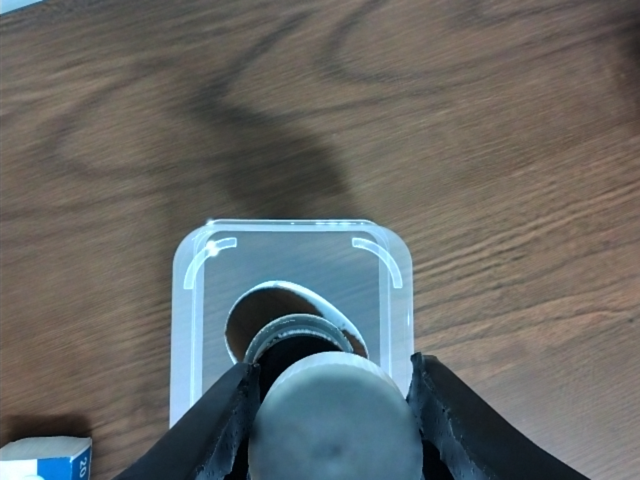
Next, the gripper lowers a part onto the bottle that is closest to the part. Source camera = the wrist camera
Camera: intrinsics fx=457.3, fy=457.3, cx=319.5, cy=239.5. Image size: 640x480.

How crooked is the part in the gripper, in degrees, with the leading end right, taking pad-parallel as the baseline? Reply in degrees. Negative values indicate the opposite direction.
1
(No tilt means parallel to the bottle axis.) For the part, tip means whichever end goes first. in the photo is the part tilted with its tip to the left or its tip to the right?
right
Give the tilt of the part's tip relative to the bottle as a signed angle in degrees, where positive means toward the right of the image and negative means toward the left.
+4°
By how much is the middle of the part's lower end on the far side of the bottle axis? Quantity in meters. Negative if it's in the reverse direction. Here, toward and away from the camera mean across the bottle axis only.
0.0057
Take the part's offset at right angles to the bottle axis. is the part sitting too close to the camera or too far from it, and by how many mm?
too far from the camera, 5.7 mm
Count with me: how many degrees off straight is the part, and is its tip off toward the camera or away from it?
5 degrees, away from the camera.
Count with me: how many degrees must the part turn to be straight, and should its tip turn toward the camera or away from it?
5 degrees, toward the camera.
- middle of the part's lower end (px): [334, 428]
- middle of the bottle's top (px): [301, 389]
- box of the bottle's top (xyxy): [246, 333, 356, 445]
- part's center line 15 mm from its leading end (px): [335, 455]
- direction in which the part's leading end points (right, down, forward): [0.03, 0.11, 0.99]
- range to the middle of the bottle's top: 10.9 cm
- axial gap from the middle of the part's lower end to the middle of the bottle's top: 0.0119 m
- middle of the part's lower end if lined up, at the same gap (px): [303, 405]
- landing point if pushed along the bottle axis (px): [329, 409]
